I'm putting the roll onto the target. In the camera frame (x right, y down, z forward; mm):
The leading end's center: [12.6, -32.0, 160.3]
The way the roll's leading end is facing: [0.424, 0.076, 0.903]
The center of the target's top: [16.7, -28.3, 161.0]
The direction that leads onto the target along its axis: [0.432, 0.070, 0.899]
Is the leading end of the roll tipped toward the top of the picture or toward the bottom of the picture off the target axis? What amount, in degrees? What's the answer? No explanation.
0°
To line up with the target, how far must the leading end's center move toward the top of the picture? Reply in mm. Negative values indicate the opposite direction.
-3.6
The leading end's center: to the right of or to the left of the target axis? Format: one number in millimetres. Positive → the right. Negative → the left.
-3.2
